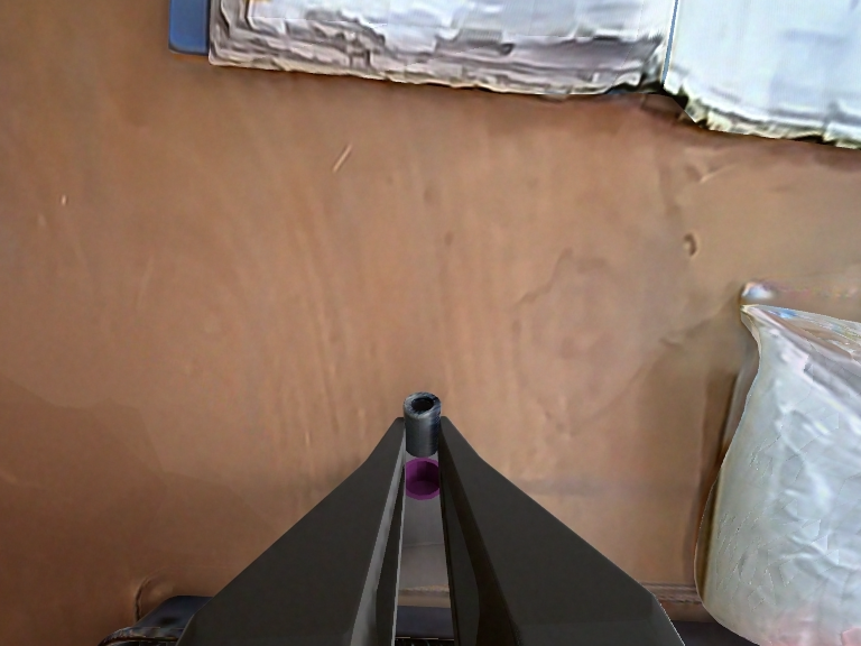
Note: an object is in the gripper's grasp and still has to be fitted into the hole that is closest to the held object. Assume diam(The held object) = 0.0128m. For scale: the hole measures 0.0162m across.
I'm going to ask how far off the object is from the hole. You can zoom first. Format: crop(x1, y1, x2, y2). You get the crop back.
crop(320, 350, 520, 550)
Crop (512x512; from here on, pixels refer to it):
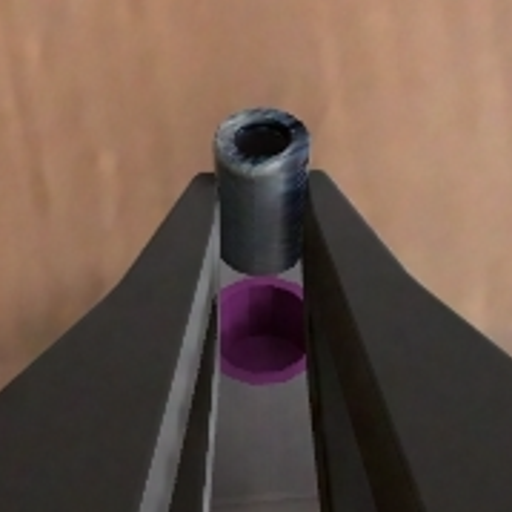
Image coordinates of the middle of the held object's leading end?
(261, 241)
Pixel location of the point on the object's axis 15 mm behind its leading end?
(262, 158)
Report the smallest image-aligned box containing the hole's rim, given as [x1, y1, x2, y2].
[210, 285, 315, 372]
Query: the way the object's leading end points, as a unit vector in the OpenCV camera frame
[-0.02, 0.90, 0.44]
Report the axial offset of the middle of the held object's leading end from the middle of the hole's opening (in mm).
20.4 mm
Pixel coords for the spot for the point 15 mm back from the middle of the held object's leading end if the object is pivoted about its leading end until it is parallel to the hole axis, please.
(261, 153)
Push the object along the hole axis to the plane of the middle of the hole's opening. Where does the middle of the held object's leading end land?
(261, 348)
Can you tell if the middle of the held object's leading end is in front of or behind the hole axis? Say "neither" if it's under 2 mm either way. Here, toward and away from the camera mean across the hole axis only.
In front
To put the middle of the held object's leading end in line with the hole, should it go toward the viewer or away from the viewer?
Away
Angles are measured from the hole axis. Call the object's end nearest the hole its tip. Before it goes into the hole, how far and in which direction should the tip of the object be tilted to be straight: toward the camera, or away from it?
3° toward the camera
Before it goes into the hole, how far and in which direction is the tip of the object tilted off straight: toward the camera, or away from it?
3° away from the camera
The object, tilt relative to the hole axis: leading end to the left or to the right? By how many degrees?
0 degrees
